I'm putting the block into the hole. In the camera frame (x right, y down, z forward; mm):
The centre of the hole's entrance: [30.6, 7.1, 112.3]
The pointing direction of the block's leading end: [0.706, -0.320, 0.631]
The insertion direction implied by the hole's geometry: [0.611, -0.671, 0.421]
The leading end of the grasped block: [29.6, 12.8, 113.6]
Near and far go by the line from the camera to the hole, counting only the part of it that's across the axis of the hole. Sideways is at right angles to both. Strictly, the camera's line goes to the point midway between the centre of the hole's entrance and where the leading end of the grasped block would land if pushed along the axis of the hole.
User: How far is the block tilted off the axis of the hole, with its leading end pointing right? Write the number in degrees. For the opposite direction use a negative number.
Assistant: 12
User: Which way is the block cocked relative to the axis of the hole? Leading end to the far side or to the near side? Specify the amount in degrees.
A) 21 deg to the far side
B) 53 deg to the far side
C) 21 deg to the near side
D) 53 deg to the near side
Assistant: A
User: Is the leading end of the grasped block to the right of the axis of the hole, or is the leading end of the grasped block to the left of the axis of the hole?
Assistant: Right
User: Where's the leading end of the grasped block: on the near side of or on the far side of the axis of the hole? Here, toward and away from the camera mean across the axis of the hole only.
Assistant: Far side
